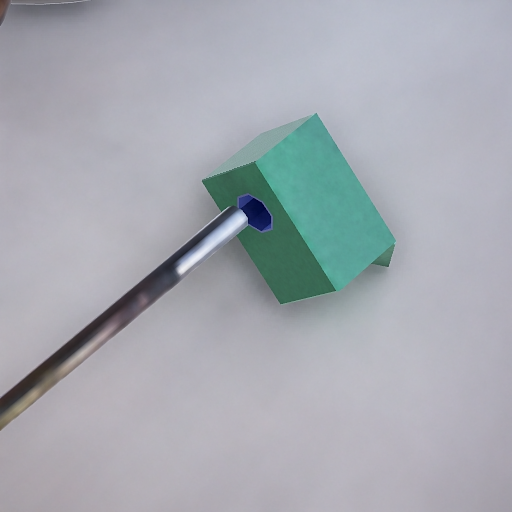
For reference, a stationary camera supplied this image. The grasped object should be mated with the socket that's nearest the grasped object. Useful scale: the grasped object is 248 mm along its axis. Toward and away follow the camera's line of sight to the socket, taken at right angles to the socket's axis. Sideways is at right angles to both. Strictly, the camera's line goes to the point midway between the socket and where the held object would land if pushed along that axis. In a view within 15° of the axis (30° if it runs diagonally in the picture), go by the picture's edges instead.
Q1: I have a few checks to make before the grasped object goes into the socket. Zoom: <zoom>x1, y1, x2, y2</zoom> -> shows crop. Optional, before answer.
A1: <zoom>170, 160, 290, 280</zoom>
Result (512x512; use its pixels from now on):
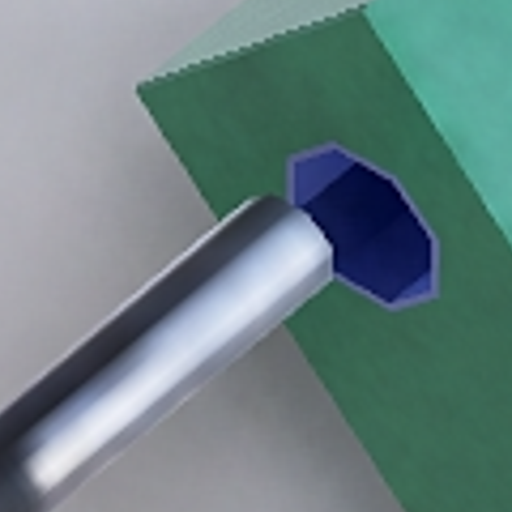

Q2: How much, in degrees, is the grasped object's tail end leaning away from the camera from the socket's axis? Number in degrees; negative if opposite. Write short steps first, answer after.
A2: Leading end at [294, 235]
20 mm back along its center line: [97, 399]
If it were straight, that would be at [100, 394]
The difference has a component of 5.4 px further from the camera
At about 7.66 px/mm, that's 5.4 / 7.66 = 0.7 mm
Its tail end leans asin(0.7 / 20) = 2° that way, so its leading end points nearer to the camera
So: 2

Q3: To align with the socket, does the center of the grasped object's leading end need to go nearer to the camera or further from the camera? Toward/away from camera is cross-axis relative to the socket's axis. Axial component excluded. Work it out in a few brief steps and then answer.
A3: Leading end at [294, 235], socket at [362, 226]
Gap along the axis ≈ 6.6 mm
Pushed straight in, it lands at [358, 183]
Its miss has a component of 23.5 px nearer to the camera
Scale that way ≈ 7.92 px/mm
Offset = 23.5 / 7.92 = 3.0 mm
So: further

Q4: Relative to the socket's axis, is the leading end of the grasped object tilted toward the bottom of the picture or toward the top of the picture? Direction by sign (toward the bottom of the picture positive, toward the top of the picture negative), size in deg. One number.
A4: 0

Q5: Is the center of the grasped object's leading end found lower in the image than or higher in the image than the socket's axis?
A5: higher

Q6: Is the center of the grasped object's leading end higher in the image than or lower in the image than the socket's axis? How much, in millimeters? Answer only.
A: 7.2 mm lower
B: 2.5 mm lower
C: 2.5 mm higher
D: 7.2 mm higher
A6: C
